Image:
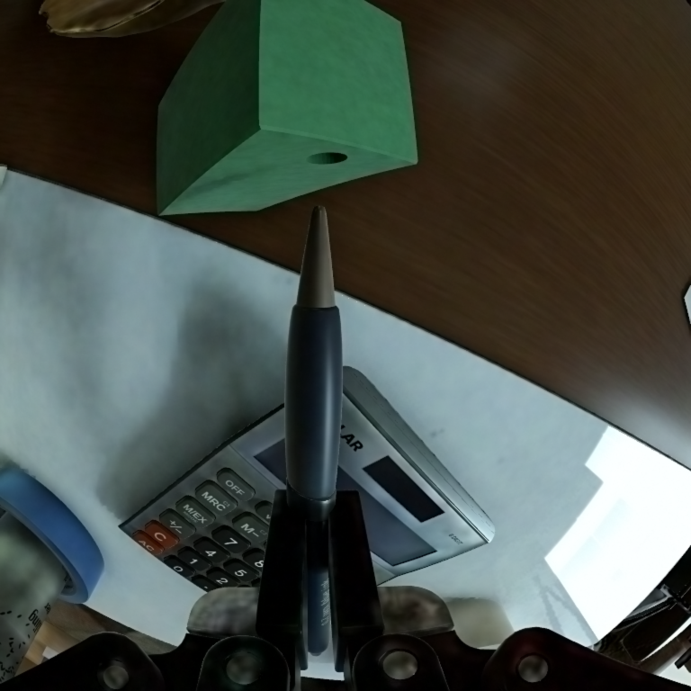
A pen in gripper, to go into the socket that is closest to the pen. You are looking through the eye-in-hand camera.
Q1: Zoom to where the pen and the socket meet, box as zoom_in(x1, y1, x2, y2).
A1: zoom_in(120, 90, 450, 420)
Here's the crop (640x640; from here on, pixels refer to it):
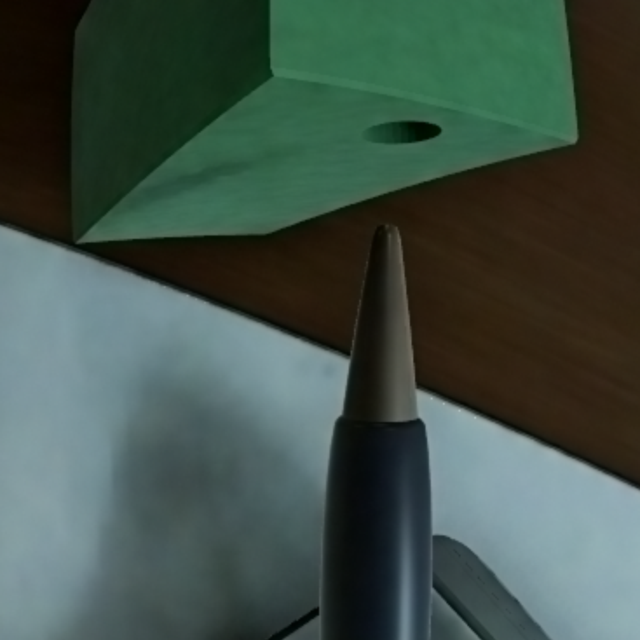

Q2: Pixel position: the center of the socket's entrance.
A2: (401, 133)

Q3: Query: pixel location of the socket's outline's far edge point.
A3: (401, 143)

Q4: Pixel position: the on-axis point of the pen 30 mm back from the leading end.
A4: (372, 562)

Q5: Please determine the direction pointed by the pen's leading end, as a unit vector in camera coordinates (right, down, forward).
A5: [0.06, -0.96, -0.26]

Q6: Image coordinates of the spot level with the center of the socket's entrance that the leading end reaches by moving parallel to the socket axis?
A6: (381, 125)

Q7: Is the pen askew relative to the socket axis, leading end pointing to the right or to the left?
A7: Right

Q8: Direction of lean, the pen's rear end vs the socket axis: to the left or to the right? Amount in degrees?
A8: Left, 7°

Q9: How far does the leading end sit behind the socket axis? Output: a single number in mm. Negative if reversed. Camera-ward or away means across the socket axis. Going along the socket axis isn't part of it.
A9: -2.6

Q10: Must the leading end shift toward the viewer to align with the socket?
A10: No

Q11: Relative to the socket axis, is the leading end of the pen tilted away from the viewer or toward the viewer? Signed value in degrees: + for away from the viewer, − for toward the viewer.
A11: -1

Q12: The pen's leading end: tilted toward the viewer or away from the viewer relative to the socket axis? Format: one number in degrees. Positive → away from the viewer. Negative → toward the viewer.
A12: -1
